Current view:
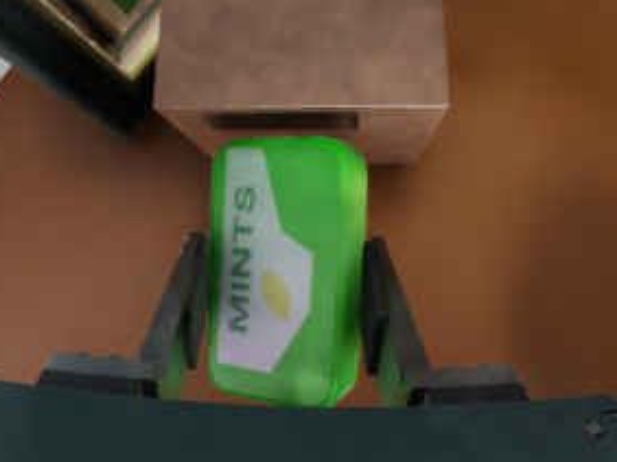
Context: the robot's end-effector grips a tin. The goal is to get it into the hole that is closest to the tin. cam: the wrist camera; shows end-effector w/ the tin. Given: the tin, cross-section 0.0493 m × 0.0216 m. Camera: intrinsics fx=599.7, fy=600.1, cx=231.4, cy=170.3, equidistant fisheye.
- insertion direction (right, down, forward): [0.04, -0.99, 0.16]
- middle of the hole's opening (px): [281, 121]
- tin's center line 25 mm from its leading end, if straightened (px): [287, 214]
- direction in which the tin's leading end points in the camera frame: [0.03, -1.00, 0.04]
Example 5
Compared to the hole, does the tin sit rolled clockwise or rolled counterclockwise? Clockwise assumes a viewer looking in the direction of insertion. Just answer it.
counterclockwise
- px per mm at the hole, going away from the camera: 0.7
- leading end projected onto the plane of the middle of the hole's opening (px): [290, 121]
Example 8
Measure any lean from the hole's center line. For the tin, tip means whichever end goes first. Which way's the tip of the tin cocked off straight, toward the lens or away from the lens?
Toward
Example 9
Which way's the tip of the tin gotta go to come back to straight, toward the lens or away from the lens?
Away
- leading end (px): [289, 139]
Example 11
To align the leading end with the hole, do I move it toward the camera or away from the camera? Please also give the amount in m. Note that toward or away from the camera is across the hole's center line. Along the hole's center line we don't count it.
Can't tell exactly from this view: probably between 0.0070 m toward and 0.0060 m away. I'd look again from closer, or from another side.
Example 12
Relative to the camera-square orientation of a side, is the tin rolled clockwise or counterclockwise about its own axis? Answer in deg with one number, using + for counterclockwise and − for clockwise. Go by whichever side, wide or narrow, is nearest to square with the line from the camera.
24.4
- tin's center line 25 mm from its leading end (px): [287, 215]
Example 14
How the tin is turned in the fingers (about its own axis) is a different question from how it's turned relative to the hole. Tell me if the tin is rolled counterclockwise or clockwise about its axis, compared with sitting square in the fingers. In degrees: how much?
25.2 degrees counterclockwise
